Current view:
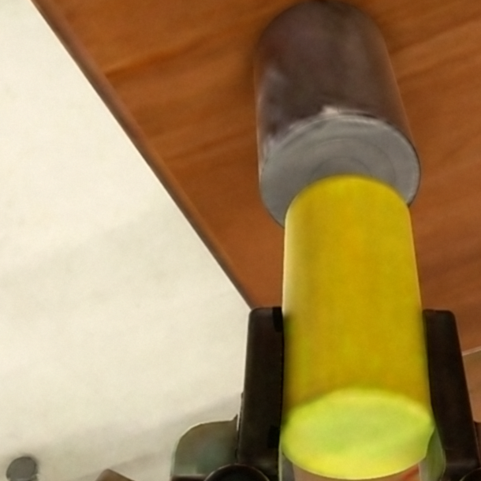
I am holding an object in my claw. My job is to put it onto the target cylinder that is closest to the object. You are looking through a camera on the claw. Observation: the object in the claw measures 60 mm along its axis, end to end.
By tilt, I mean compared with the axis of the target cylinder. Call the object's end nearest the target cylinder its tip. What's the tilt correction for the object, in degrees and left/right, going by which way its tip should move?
5° left

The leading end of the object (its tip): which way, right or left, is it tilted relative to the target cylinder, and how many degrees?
Right, 5°

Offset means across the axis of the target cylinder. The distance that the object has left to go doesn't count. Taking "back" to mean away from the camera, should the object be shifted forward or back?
back
